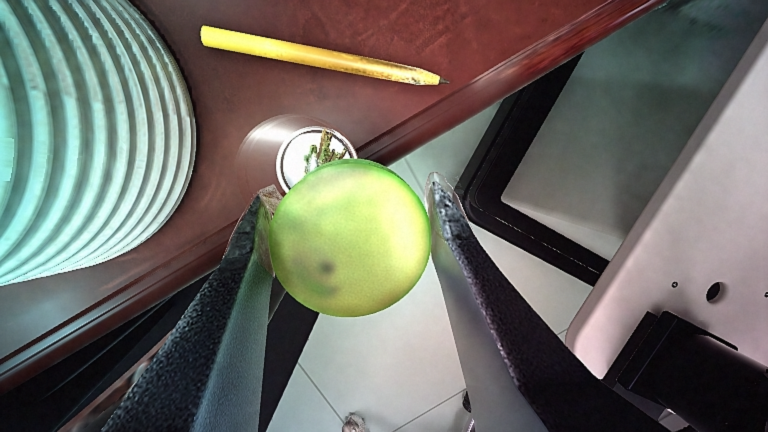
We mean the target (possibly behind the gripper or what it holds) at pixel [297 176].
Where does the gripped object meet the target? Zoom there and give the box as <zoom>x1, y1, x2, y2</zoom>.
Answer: <zoom>170, 40, 540, 410</zoom>
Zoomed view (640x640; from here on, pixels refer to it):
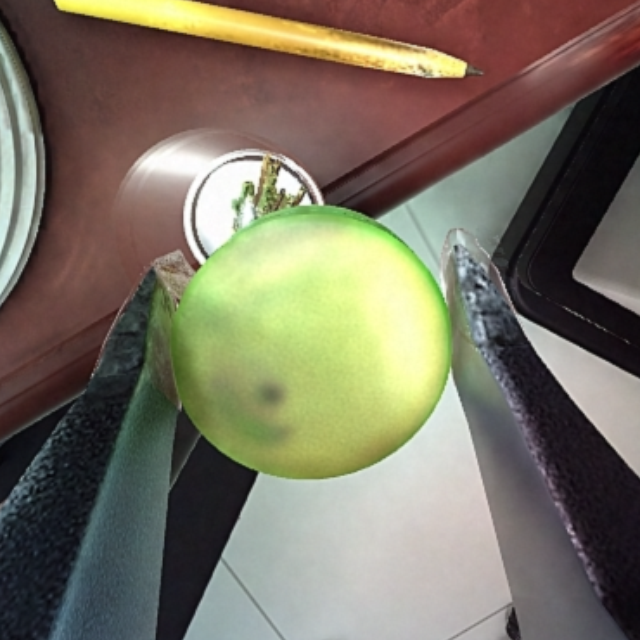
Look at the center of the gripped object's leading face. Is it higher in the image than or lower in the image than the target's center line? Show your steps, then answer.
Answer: Leading end at (315, 327), target at (220, 236)
Gap along the axis ≈ 10.5 mm
Pushed straight on, it lands at (314, 315)
Its miss has a component of 80.9 px down in the image
Scale that way ≈ 4.51 px/mm
Offset = 80.9 / 4.51 = 17.9 mm
Final answer: lower
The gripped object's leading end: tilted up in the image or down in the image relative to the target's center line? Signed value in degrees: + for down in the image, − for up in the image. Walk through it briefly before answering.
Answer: Leading end at (315, 327)
10 mm back along its center line: (317, 343)
If it were straight, that would be at (316, 339)
The difference has a component of 3.4 px down in the image
At about 5.13 px/mm, that's 3.4 / 5.13 = 0.7 mm
Its back end leans asin(0.7 / 10) = 4° that way, so its leading end points up in the image
Final answer: -4
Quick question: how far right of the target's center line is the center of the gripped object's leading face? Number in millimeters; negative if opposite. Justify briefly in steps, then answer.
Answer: Leading end at (315, 327), target at (220, 236)
Gap along the axis ≈ 10.5 mm
Pushed straight on, it lands at (314, 315)
Its miss has a component of 91.4 px right
Scale that way ≈ 4.62 px/mm
Offset = 91.4 / 4.62 = 19.8 mm
Final answer: 19.8
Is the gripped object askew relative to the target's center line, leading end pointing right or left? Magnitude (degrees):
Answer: 0 deg
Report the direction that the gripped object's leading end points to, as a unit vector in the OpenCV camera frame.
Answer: [-0.12, -0.26, 0.96]
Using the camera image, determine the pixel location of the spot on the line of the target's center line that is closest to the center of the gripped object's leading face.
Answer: (212, 240)
